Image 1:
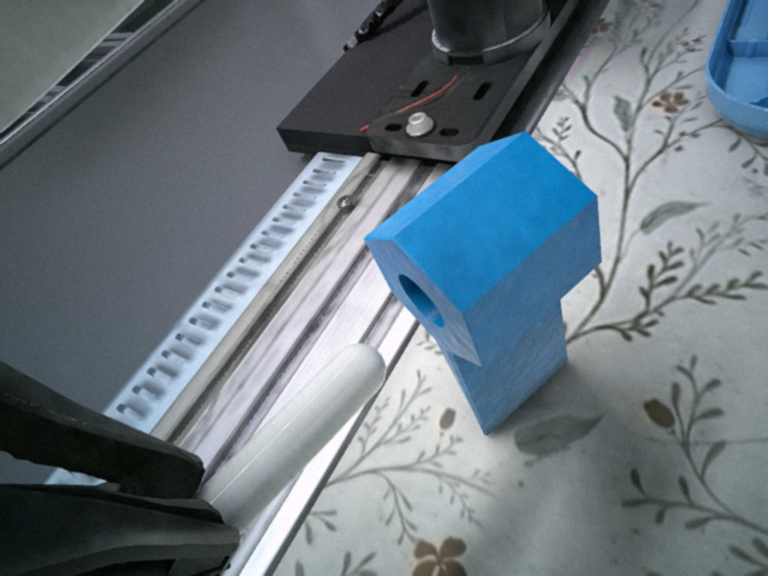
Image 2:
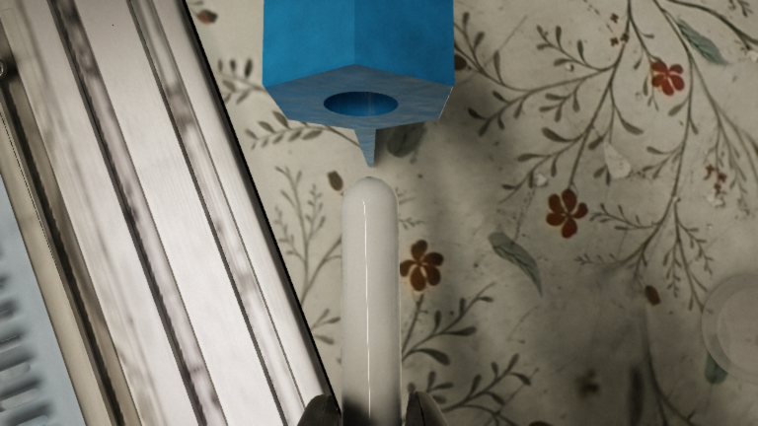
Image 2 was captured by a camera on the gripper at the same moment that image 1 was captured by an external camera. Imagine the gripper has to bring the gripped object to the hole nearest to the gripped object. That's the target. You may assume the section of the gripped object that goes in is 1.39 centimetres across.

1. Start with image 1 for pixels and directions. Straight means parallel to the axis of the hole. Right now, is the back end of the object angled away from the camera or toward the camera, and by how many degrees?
Away from the camera, 6 degrees
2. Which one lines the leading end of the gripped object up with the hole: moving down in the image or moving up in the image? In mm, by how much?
Up, 2.6 mm
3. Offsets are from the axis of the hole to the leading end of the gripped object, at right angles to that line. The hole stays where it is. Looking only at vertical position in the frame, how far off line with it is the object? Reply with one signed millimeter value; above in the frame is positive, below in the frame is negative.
-2.6 mm
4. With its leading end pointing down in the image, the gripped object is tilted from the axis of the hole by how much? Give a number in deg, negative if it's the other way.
-5
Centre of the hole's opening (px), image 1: (420, 300)
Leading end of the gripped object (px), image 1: (378, 351)
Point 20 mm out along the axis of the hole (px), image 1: (360, 352)
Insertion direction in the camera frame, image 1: [0.76, -0.62, 0.19]
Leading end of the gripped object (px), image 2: (369, 176)
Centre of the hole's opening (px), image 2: (360, 104)
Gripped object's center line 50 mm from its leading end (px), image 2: (371, 387)
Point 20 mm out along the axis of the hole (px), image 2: (360, 191)
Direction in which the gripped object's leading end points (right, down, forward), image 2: [-0.01, -1.00, -0.05]
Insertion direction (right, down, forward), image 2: [0.00, -1.00, 0.08]
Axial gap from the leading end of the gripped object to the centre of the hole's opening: 16.3 mm
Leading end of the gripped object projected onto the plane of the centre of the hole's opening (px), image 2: (369, 107)
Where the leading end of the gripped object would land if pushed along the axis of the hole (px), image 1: (427, 308)
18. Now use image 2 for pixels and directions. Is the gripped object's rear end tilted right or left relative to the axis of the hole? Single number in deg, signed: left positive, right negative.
0
